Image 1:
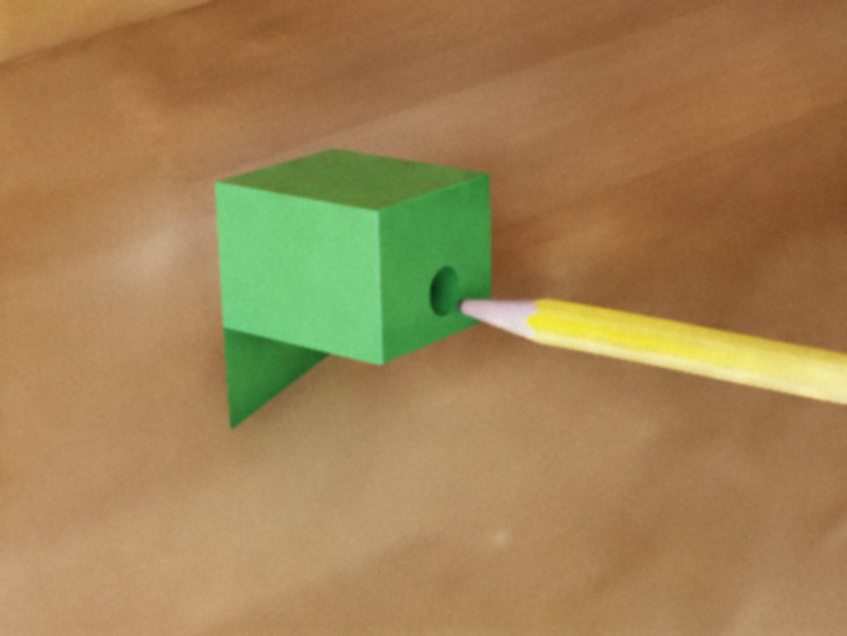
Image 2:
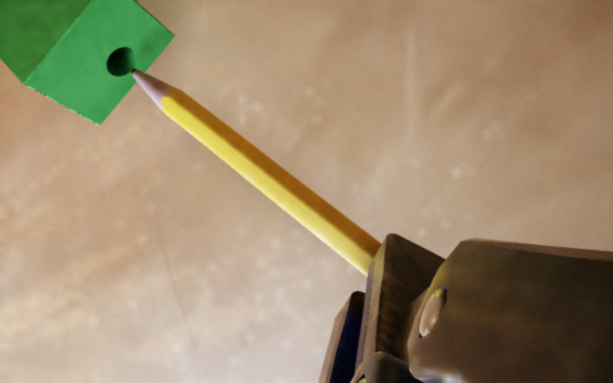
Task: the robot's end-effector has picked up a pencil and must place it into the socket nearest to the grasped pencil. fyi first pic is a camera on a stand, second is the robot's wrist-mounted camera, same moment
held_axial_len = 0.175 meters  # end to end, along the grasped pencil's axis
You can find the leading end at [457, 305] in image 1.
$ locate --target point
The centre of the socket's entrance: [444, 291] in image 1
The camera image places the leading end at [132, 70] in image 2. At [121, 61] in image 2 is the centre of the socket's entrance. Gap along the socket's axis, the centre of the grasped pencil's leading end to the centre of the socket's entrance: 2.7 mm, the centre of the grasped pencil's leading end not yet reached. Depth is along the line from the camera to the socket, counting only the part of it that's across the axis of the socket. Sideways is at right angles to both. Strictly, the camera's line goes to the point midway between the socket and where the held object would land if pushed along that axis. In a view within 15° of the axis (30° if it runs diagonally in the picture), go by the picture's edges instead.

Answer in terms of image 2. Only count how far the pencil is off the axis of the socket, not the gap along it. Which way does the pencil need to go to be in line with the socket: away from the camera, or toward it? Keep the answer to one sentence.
It needs to go toward the camera.

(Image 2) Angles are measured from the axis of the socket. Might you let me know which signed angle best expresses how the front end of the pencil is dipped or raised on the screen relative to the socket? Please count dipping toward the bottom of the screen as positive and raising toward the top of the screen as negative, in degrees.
+4°

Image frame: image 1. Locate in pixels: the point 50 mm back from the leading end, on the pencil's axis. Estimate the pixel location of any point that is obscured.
[725, 359]

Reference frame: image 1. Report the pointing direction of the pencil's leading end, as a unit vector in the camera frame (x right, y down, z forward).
[-0.83, -0.17, 0.54]

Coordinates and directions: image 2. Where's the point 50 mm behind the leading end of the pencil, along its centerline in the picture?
[269, 178]

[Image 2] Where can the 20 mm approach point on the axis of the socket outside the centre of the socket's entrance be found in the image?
[167, 104]

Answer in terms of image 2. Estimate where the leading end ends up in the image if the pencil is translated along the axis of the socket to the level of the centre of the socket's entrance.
[127, 65]

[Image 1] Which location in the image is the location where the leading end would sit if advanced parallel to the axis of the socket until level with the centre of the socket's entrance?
[445, 302]

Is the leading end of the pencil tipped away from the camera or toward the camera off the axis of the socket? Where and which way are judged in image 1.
toward

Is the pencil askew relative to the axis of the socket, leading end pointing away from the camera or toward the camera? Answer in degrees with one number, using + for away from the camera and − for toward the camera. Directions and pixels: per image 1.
-4

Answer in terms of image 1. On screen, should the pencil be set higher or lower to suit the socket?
higher

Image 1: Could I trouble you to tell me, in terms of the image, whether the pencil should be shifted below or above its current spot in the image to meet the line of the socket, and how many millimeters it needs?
Above, 2 mm
